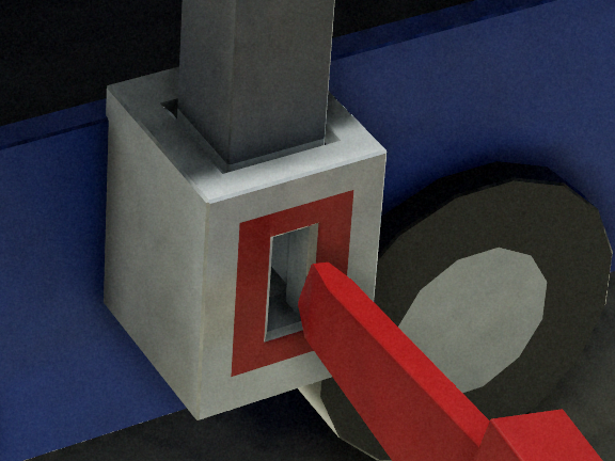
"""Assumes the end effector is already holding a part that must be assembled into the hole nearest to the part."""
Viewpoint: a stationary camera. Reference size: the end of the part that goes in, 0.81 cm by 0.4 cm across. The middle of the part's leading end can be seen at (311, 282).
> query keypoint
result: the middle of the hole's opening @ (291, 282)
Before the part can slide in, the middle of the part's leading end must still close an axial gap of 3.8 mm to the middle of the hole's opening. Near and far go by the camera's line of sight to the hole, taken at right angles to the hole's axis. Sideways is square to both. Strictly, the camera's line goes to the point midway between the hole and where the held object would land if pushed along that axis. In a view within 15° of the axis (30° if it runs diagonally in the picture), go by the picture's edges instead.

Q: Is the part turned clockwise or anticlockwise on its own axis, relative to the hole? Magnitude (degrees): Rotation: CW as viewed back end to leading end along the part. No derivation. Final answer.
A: 11.5° clockwise
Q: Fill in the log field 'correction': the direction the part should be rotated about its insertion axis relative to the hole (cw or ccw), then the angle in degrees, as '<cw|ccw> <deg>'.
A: ccw 11.5
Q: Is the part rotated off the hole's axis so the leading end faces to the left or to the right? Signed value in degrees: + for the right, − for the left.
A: 3.4
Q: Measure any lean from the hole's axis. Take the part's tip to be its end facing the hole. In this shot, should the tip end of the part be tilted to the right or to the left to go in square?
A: It should be tilted to the left.
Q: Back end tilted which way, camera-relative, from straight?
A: Away from the camera.
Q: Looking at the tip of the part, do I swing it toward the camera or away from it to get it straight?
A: Away
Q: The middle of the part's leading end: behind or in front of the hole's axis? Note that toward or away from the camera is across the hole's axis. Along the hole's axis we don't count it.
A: in front
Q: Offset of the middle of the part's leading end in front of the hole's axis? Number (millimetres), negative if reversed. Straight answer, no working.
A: 2.0
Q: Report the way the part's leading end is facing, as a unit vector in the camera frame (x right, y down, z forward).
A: [-0.48, -0.56, 0.67]
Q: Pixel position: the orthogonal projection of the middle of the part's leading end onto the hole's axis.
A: (308, 302)
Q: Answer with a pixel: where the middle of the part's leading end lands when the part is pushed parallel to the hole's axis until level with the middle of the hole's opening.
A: (294, 263)
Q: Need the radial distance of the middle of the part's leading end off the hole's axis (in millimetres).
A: 2.6
